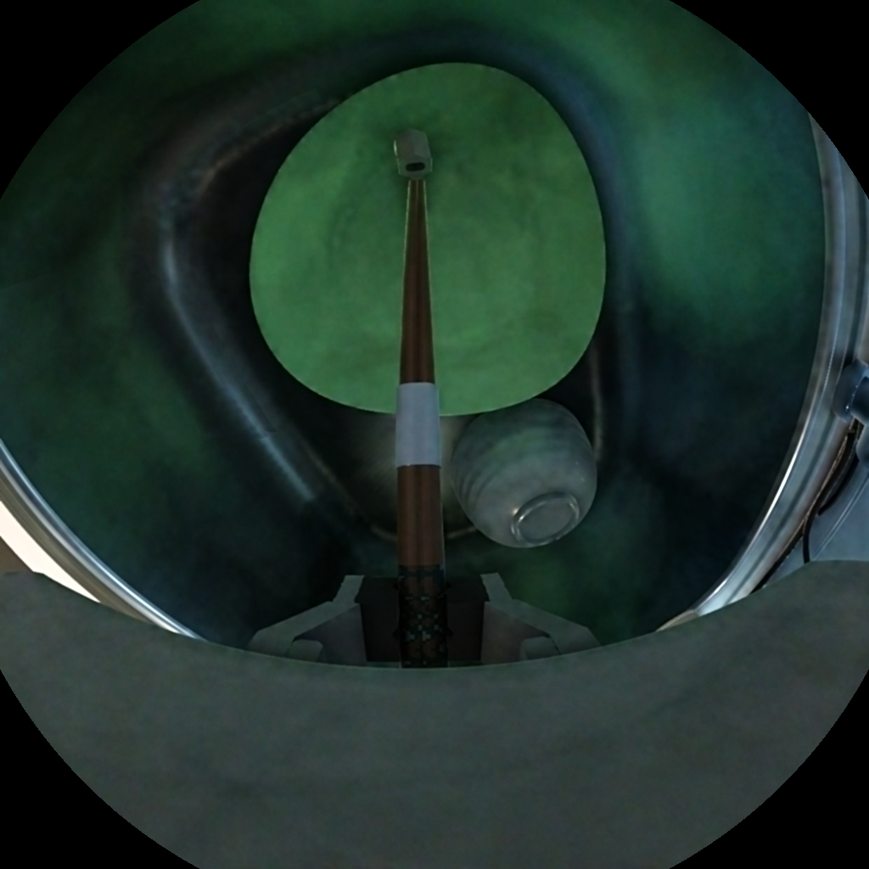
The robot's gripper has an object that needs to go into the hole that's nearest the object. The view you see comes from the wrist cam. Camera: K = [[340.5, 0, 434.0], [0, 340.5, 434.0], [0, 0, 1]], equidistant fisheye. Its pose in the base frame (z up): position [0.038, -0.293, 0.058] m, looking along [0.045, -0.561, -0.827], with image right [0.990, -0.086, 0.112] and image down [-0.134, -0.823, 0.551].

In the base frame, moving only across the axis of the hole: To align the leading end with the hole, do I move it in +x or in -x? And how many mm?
0 mm
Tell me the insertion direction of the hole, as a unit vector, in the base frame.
[0.00, 0.82, -0.57]
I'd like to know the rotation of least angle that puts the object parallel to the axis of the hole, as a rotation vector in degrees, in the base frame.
[18, 4, 5]
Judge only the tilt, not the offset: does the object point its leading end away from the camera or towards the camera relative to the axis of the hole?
Away
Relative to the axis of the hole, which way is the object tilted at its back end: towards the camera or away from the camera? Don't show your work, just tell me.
Towards
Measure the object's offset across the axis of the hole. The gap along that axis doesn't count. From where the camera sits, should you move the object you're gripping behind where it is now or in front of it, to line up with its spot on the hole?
In front
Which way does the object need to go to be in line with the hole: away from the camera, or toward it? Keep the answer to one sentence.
It needs to go toward the camera.
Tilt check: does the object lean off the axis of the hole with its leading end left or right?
Right
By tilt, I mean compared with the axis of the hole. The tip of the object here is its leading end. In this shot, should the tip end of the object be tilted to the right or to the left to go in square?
It should be tilted to the left.
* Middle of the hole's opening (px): (415,167)
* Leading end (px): (416,181)
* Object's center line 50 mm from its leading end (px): (416,239)
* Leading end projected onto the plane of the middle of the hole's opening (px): (415,171)
